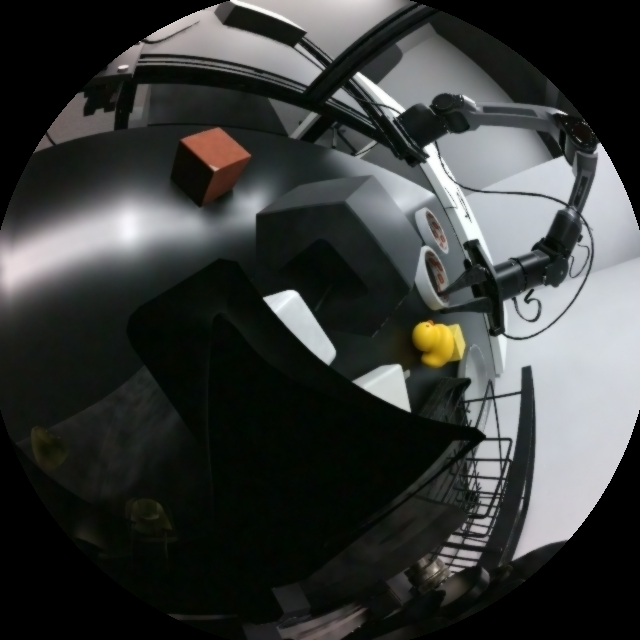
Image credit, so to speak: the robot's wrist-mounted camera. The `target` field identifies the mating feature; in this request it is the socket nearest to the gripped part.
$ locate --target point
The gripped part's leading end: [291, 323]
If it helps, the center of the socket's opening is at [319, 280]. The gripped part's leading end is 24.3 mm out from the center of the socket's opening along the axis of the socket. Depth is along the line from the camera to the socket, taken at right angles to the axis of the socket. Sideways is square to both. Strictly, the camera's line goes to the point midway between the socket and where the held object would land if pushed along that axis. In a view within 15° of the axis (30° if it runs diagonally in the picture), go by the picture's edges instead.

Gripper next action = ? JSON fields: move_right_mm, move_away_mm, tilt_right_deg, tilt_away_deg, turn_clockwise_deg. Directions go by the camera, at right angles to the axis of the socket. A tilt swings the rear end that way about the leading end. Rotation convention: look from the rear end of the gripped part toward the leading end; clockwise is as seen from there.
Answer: {"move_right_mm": -0.2, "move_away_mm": -0.4, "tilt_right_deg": 9, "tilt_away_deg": -1, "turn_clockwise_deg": -8}
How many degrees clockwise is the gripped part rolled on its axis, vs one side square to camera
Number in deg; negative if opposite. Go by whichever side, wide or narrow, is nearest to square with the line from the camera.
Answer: 21
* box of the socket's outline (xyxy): [275, 235, 372, 313]
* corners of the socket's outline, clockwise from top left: [275, 272], [322, 235], [372, 292], [317, 313]
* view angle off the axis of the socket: 49 deg
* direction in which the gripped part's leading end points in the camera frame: [0.56, -0.63, 0.54]
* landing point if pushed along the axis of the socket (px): [319, 281]
